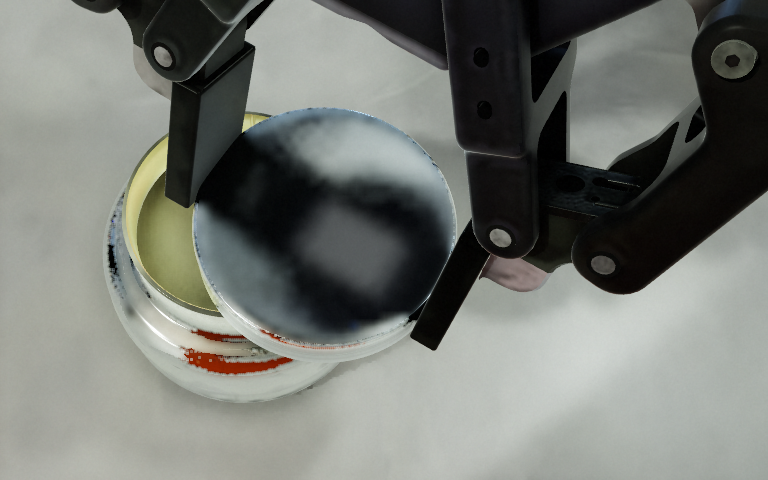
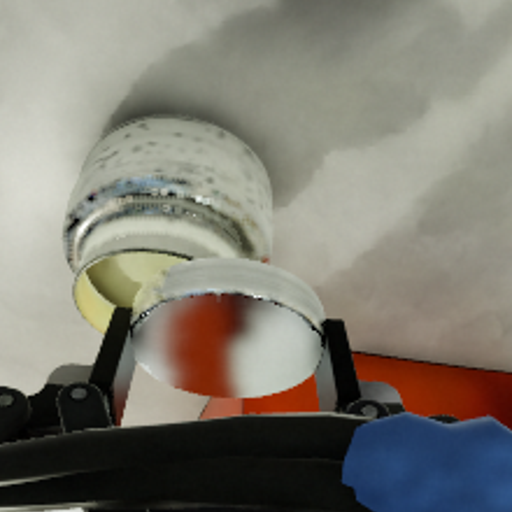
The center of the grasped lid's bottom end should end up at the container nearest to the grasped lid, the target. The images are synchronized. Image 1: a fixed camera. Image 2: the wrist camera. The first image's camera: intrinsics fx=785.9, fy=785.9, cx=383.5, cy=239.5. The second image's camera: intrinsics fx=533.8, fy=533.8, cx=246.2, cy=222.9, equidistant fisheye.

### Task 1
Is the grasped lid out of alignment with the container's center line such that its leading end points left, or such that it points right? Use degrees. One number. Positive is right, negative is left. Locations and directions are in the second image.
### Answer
1
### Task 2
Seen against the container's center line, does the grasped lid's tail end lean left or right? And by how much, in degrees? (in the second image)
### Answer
left, 1 deg
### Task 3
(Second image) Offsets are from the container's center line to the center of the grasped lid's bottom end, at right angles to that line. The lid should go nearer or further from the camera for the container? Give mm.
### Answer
Further, 4.3 mm.
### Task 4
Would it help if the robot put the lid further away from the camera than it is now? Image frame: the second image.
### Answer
Yes
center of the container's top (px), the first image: [238, 208]
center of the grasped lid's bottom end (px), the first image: [325, 240]
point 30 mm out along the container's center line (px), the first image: [228, 153]
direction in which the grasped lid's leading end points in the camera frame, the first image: [-0.10, 0.38, 0.92]
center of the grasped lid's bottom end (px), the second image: [228, 320]
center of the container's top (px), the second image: [156, 308]
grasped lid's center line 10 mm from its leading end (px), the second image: [226, 346]
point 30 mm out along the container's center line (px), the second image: [144, 385]
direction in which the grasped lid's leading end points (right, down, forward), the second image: [0.03, -0.69, 0.72]
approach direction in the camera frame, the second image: [0.02, -0.70, 0.72]
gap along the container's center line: 4.9 mm
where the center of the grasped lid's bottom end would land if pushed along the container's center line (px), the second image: [228, 309]
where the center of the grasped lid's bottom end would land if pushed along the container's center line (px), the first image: [324, 247]
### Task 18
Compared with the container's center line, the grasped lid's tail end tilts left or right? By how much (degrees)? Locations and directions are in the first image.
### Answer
0 deg
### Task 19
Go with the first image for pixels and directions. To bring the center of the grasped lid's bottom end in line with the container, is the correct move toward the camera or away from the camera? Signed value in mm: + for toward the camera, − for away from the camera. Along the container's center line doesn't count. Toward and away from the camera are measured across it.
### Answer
-12.0
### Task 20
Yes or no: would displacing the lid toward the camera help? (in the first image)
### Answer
No
